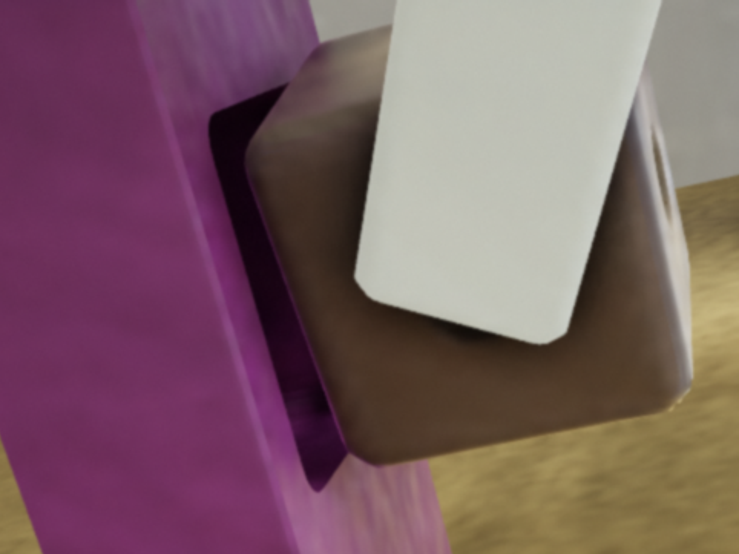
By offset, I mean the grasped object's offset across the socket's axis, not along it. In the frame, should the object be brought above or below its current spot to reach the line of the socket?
Below
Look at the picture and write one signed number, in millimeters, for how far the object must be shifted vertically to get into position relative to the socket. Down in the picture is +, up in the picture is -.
+2 mm
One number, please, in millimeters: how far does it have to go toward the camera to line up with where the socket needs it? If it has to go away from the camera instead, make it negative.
-1 mm
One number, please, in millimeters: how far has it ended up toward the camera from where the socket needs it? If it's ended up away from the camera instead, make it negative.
+1 mm
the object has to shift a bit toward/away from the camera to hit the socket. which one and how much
away, 1 mm
